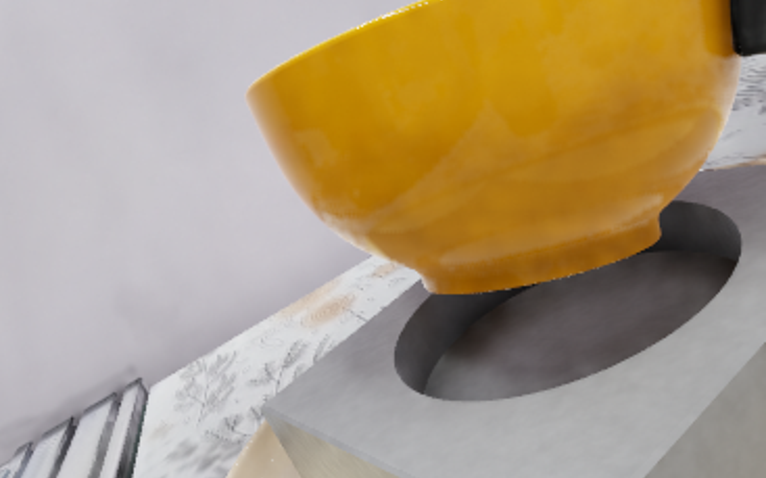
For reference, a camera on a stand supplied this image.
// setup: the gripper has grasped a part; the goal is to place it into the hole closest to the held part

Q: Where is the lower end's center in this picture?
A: (536, 261)

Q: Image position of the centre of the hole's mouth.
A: (548, 290)

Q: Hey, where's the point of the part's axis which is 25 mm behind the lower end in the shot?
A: (505, 160)

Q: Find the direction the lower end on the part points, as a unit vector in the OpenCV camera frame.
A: [0.28, 0.96, -0.07]

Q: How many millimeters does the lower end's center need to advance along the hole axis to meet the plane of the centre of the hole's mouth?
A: 10.0 mm

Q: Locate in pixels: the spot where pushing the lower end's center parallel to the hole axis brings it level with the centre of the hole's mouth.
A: (556, 296)

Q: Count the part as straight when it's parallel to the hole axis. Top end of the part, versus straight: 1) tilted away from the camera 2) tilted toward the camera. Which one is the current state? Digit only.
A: 1

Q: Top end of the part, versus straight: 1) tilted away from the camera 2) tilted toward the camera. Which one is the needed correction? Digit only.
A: 2

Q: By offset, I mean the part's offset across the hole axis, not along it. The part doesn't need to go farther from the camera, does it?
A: Yes, it does.

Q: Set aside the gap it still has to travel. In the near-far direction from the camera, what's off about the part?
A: It's too near the camera.

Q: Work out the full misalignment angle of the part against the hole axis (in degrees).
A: 17°
